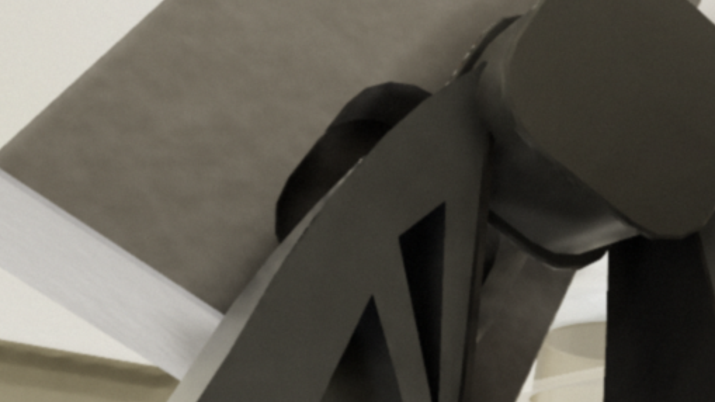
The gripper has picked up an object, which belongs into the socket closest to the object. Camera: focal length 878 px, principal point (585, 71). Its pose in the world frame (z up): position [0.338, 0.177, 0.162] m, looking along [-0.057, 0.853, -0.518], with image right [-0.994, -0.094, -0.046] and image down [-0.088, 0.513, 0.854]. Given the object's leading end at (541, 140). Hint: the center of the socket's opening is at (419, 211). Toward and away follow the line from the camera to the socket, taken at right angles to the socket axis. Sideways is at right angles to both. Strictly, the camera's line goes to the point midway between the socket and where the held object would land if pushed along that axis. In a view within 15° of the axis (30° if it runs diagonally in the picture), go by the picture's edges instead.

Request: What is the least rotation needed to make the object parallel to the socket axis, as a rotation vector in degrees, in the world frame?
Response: [5, -2, 1]
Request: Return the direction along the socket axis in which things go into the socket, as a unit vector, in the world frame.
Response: [0.44, 0.90, 0.00]
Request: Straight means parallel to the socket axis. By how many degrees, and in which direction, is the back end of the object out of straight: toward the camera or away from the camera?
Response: 3.6°, toward the camera
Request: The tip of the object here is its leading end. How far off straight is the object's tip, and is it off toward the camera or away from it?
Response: 3.6°, away from the camera
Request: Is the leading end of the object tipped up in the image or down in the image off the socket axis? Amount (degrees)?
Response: up, 4.4°
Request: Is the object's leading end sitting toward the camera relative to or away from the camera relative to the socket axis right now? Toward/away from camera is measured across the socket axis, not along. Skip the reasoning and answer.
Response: away
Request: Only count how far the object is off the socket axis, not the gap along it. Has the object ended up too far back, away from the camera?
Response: Yes
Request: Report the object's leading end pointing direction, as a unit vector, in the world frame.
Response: [0.45, 0.89, -0.10]
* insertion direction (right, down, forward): [-0.52, 0.42, 0.74]
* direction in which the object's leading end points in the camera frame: [-0.53, 0.33, 0.78]
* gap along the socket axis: 0.0142 m
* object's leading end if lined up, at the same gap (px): (468, 172)
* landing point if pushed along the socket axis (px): (489, 180)
